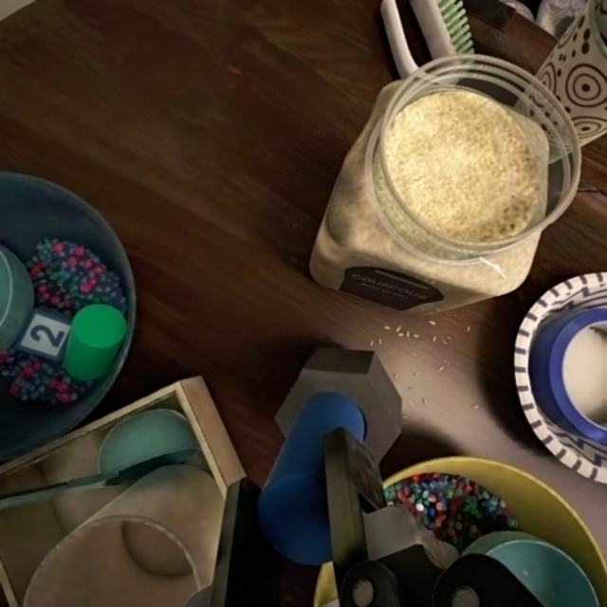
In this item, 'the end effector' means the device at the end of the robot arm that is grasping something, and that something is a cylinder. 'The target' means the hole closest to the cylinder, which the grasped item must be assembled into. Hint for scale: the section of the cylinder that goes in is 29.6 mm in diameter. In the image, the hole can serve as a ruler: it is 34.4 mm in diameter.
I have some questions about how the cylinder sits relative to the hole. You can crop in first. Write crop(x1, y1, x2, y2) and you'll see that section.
crop(220, 260, 540, 580)
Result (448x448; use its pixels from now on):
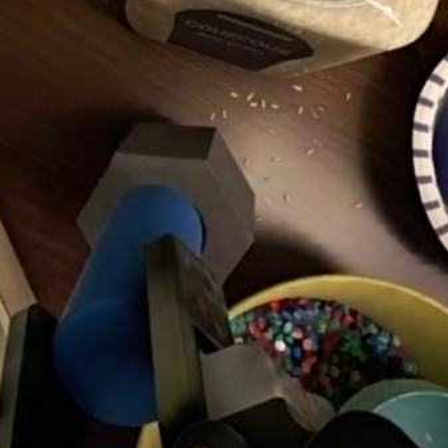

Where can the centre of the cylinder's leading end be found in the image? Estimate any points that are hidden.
(154,227)

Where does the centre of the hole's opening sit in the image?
(160,231)

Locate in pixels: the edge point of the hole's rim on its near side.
(175,192)

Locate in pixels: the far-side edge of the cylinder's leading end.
(139,265)

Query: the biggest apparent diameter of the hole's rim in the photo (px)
93

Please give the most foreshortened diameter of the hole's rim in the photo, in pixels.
81

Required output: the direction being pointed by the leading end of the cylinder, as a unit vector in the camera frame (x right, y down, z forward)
[0.20, -0.18, 0.96]

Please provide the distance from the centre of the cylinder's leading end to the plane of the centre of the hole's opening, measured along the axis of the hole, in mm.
29.8

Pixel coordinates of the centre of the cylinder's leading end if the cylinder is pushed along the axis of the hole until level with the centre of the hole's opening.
(170,189)

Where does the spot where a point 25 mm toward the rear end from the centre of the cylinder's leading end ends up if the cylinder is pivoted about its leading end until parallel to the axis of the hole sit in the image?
(136,270)

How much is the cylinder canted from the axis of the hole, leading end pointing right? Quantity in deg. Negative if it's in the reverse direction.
-3.6

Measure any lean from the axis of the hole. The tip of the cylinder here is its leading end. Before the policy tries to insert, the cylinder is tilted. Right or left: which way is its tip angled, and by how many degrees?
Left, 3.6 degrees

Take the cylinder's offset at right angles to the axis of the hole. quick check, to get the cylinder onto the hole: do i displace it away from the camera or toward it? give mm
away from the camera, 17.3 mm

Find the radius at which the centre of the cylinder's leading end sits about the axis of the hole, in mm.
17.4
